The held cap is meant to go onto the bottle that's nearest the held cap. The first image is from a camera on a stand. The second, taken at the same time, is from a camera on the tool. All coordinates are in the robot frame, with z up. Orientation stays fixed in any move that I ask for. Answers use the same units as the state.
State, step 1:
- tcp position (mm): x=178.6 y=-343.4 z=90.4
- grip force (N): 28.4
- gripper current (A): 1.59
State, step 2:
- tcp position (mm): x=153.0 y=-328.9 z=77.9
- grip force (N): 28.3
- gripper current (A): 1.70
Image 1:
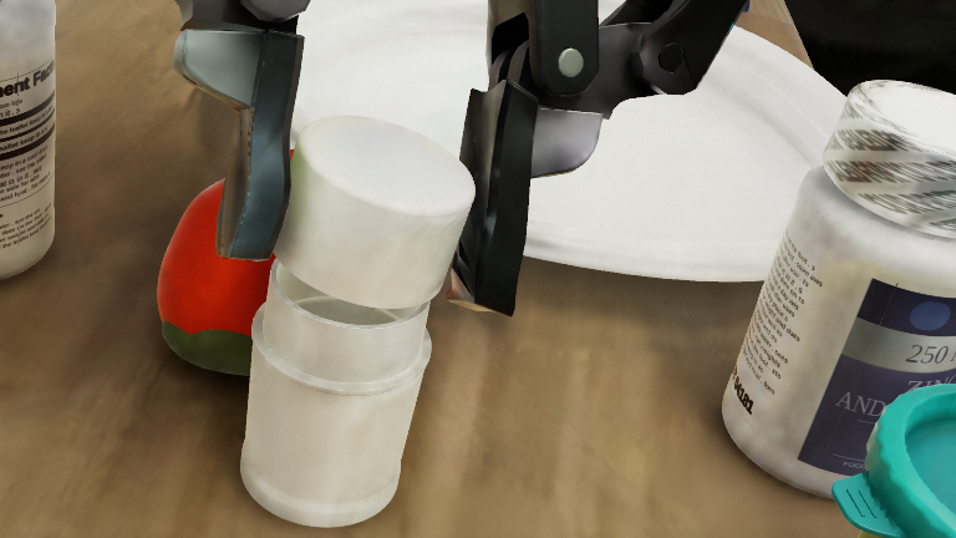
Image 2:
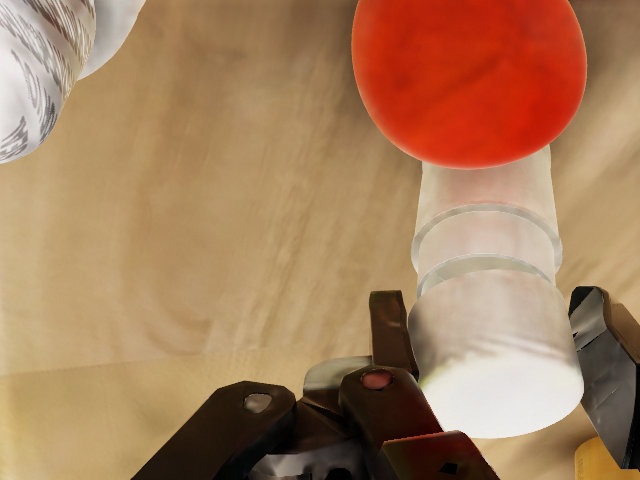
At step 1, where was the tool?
x=178.6 y=-343.4 z=90.4

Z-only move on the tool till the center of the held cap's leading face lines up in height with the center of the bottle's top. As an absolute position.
x=153.0 y=-328.9 z=72.6

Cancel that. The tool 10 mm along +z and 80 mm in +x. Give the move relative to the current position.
x=80.0 y=0.0 z=10.0
